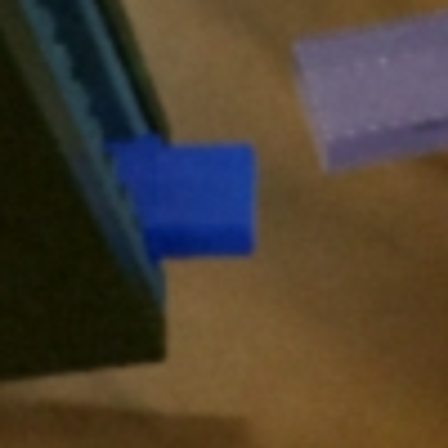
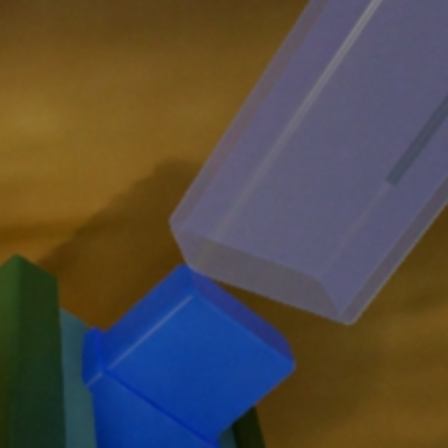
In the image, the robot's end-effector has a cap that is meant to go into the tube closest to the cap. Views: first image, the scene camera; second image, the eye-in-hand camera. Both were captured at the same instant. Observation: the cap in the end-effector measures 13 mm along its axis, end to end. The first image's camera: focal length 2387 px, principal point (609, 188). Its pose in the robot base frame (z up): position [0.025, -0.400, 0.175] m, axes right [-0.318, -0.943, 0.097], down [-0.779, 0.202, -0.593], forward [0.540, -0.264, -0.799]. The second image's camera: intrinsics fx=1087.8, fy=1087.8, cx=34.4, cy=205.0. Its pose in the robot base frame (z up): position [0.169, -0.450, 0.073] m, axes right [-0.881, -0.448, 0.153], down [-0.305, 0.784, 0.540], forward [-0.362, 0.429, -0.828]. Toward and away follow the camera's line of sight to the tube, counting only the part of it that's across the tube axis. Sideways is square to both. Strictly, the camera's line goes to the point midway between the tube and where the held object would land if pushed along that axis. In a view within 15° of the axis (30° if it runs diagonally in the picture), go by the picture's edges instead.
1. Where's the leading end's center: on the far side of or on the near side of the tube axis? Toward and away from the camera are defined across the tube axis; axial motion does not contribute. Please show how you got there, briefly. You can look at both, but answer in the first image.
The first image: leading end at (254, 199), tube at (308, 106)
The second image: leading end at (241, 313), tube at (260, 273)
Let g be the gap along the axis, d the offset away from the first image's camera, and s the offset downward in the first image
s ≈ 6.2 mm
In the first image it looks 5.5 mm out along the axis: 0.99 g + 0.15 d = 5.5
In the second image it looks 0.5 mm across the axis (right is positive): -0.96 d + 0.29 s = 0.5
Solving: g = 5.4 mm, d = 1.4 mm
=> Far side

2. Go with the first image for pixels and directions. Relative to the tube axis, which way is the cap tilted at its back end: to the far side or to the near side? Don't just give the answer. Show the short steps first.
If it were straight, the cap would be seen about 83° from end-on
It's seen about 93° from end-on
Its back end leans 93 - 83 = 10° to the far side, so its leading end points to the near side
=> Far side

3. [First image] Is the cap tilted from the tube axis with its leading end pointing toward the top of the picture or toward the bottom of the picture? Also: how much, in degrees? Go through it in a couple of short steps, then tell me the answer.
Leading end at (254, 199)
10 mm back along its center line: (122, 202)
If it were straight, that would be at (125, 226)
The difference has a component of 23.6 px toward the top of the picture
At about 13.12 px/mm, that's 23.6 / 13.12 = 1.8 mm
Its back end leans asin(1.8 / 10) = 10° that way, so its leading end points toward the bottom of the picture
=> 10° down

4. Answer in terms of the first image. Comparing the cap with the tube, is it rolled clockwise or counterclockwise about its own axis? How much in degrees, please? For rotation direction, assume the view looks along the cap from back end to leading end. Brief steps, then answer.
Across its leading end, its midline runs from (253, 244) to (255, 156)
Matched to the tube, that would run from (253, 249) to (254, 151)
So it's rolled about 8° counterclockwise
=> 8° counterclockwise
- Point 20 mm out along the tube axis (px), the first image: (47, 158)
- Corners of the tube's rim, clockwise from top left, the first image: (293, 45), (324, 139), (324, 169), (293, 75)
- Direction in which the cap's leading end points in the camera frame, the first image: [0.99, -0.02, 0.10]
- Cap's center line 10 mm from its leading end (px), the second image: (127, 414)
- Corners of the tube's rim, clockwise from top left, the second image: (175, 226), (317, 277), (344, 319), (195, 268)
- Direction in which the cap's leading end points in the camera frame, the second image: [0.65, -0.67, -0.35]
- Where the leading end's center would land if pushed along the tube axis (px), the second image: (291, 244)
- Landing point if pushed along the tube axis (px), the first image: (322, 185)
